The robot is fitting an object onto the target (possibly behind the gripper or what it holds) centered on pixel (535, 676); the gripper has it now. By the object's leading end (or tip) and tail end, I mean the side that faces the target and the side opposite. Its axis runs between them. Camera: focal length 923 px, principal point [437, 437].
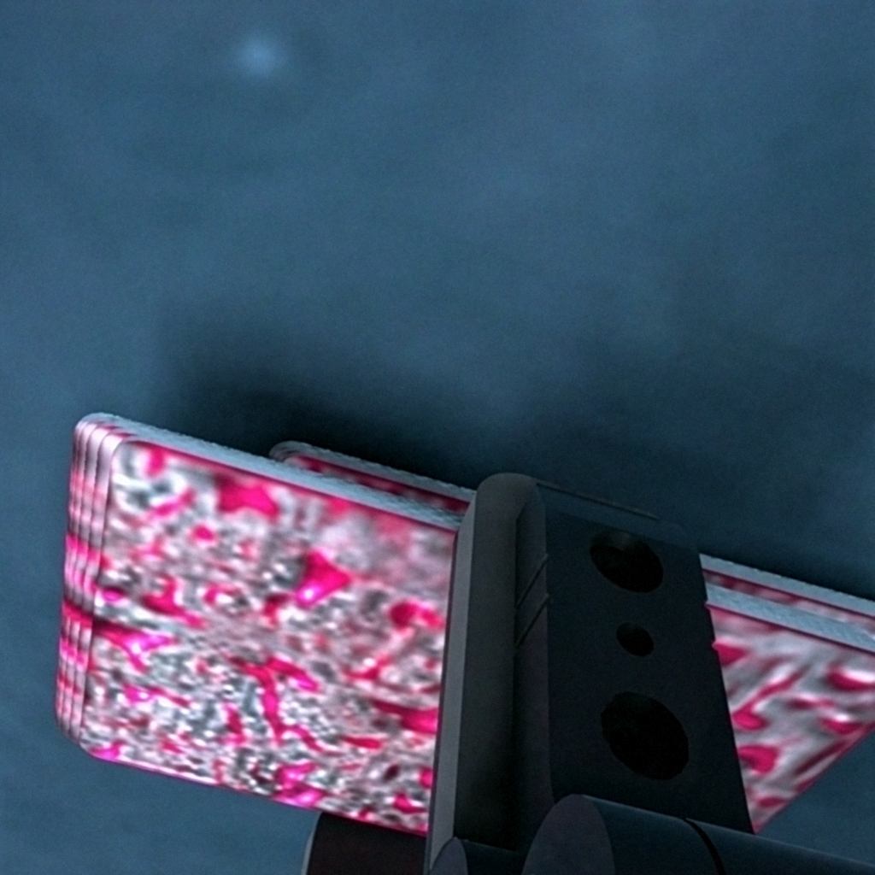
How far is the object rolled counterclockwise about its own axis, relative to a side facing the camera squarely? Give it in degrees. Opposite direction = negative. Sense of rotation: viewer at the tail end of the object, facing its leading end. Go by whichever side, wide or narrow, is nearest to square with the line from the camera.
-12

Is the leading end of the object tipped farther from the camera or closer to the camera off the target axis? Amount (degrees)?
0 degrees

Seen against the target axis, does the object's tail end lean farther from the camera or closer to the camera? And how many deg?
0 degrees

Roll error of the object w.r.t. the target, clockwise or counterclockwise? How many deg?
0 degrees

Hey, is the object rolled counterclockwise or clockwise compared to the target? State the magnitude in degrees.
0 degrees

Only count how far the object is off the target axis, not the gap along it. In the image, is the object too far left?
Yes

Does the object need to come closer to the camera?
No.

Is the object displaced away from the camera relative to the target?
No

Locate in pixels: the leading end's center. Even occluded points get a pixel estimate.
[423, 681]

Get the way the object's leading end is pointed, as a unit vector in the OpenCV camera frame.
[0.09, -0.63, 0.77]

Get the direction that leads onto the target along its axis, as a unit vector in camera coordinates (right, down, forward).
[0.08, -0.63, 0.77]

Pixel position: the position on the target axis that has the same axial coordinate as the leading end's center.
[535, 766]

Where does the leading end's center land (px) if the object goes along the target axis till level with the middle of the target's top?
[433, 592]
